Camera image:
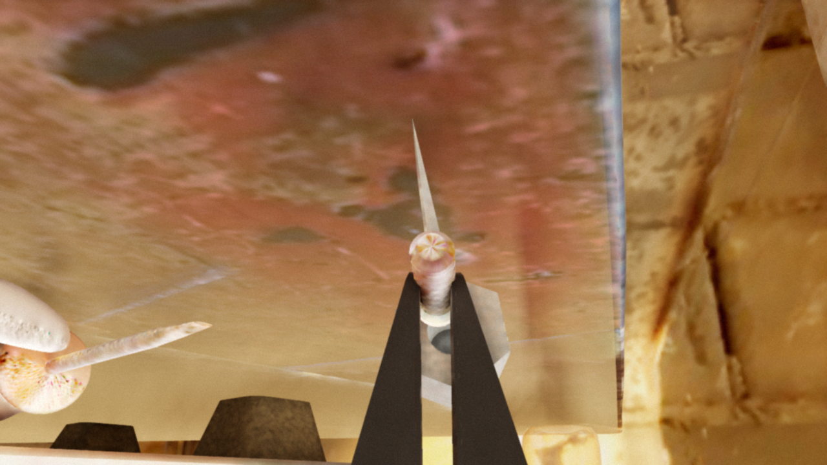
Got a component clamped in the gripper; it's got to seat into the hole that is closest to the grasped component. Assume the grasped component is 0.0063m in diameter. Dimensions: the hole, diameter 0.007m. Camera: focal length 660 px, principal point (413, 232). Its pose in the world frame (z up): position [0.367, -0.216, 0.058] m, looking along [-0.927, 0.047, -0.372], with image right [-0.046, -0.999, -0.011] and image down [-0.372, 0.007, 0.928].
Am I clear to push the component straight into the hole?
No. Move the component 2.0 mm to the right and 2.8 mm toward the bottom of the picture. Then slide it straight in.

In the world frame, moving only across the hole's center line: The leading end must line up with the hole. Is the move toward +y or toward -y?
-y

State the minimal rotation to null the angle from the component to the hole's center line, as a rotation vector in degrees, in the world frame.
[0, -1, -1]

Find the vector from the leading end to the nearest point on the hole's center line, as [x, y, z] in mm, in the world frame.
[0.0, -2.0, 2.8]

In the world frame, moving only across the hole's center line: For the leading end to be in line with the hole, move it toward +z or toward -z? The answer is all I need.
+z

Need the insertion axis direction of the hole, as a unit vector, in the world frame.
[-1.00, 0.00, 0.00]
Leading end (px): (437, 306)
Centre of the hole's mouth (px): (451, 329)
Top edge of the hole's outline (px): (451, 305)
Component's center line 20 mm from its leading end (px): (432, 258)
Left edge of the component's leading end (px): (415, 307)
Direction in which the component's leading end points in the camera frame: [0.06, 0.38, 0.92]
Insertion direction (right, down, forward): [0.05, 0.37, 0.93]

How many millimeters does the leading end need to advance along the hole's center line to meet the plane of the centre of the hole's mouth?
Can't tell exactly when looking along the axis: probably 0 to 6 mm. A side view would help.
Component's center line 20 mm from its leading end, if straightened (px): (435, 259)
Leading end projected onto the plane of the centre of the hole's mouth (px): (437, 311)
